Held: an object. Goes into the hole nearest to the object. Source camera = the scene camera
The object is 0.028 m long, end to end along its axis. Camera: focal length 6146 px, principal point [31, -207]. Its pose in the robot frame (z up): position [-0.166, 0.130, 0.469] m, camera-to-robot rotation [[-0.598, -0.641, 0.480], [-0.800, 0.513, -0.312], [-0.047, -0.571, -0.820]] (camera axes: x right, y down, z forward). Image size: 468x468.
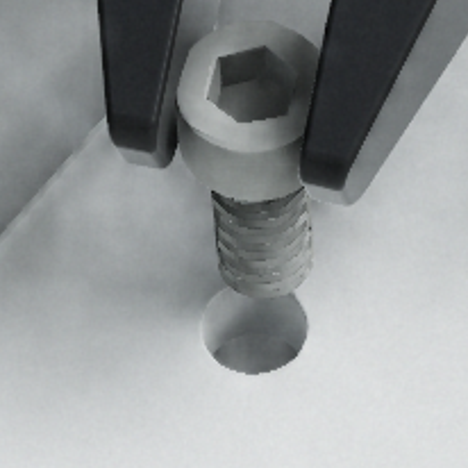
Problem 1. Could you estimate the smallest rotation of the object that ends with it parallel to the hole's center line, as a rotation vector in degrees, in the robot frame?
[1, -1, 0]
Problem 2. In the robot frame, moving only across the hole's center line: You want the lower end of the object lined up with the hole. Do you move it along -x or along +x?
-x
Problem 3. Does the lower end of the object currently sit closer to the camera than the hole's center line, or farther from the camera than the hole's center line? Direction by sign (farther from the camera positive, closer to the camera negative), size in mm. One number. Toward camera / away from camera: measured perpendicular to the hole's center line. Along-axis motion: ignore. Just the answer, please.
4.0
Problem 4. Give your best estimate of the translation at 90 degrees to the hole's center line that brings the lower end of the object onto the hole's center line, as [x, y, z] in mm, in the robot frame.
[-2.5, 3.4, 0.0]
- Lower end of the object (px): [266, 260]
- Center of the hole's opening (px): [254, 326]
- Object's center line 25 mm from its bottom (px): [253, 105]
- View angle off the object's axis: 30°
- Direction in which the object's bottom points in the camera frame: [0.07, 0.57, 0.82]
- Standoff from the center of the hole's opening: 4.1 mm
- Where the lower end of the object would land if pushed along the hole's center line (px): [266, 285]
